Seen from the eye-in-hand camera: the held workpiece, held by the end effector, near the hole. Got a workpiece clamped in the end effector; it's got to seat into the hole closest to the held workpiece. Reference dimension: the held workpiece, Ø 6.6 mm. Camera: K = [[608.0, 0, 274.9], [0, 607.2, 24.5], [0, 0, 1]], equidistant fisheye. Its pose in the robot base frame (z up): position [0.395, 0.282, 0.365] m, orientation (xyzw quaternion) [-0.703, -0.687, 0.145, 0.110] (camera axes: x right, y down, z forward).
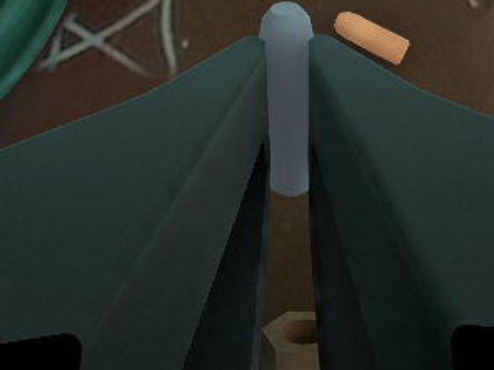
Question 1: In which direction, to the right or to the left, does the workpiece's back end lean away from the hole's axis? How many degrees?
0°
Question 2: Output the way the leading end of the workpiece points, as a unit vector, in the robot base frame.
[0.66, -0.01, -0.75]
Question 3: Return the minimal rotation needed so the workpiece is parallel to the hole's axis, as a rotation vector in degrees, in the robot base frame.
[0, -23, 1]
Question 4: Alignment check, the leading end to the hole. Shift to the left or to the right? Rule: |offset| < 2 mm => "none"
none
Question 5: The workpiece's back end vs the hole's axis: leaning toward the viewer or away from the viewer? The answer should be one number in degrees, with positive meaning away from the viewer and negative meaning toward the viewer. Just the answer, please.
-23
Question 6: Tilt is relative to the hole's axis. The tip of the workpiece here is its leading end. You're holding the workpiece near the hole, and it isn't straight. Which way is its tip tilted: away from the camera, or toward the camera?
away
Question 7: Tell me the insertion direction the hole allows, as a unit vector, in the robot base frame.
[0.90, 0.00, -0.43]
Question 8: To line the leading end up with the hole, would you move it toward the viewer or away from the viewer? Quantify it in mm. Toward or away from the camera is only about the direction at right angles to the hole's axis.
away, 0.3 mm
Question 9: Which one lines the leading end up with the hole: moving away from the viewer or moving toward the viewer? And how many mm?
away, 0.3 mm
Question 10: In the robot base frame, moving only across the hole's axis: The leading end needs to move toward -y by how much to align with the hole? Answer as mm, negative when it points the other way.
-1.6
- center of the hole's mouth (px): [304, 331]
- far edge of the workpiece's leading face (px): [290, 167]
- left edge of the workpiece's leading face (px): [267, 183]
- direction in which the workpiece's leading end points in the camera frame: [0.04, 0.88, 0.47]
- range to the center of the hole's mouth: 10.1 cm
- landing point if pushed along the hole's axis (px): [294, 332]
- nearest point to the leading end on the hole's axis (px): [301, 181]
